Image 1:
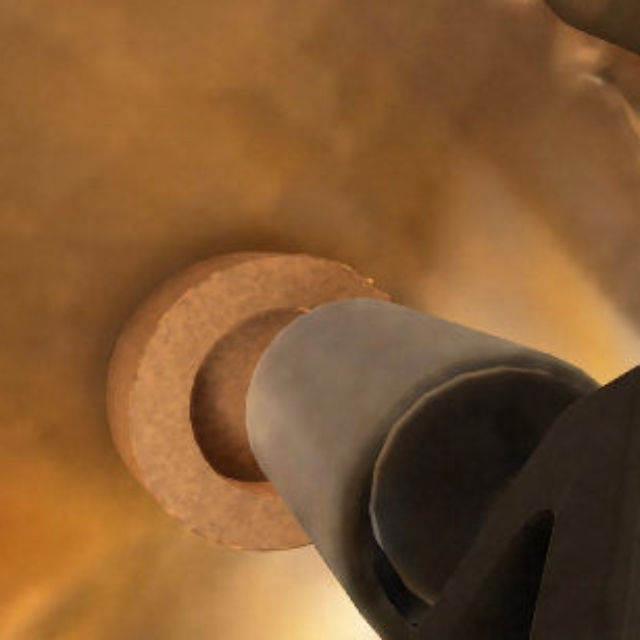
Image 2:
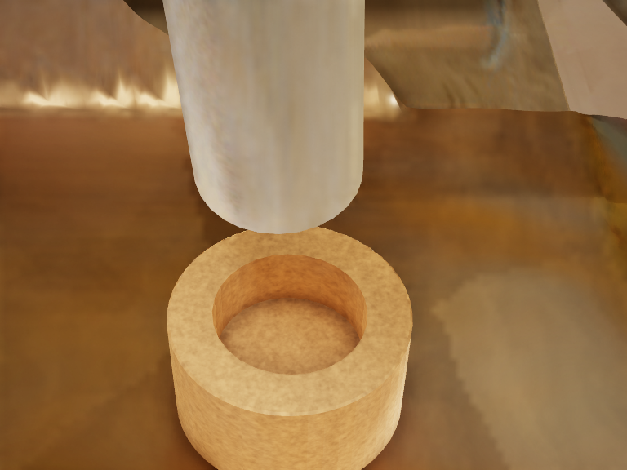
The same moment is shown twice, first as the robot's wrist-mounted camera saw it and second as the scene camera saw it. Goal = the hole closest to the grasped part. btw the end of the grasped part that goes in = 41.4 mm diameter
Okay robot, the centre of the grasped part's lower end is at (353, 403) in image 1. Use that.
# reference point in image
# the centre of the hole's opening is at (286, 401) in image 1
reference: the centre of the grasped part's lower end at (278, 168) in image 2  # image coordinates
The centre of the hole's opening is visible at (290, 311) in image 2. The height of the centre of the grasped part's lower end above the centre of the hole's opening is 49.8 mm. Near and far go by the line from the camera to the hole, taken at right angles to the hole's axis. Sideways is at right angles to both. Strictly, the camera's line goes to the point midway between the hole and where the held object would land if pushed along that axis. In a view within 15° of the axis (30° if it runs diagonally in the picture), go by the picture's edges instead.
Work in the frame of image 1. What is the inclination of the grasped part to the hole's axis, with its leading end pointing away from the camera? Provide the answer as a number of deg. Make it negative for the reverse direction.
3
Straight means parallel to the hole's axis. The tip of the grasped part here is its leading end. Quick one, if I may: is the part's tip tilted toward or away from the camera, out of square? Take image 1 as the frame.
Away
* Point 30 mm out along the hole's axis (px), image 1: (322, 416)
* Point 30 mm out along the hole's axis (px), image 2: (290, 236)
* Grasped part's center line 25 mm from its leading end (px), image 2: (275, 95)
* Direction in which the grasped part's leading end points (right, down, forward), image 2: [0.00, 0.61, 0.79]
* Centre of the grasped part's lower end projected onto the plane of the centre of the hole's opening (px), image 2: (279, 300)
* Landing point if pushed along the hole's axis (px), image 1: (288, 379)
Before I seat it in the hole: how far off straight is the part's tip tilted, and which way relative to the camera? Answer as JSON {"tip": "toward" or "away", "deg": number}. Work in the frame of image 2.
{"tip": "away", "deg": 6}
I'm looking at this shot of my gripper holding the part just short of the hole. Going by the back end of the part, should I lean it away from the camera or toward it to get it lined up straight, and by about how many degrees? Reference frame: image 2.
Away from the camera, 6°
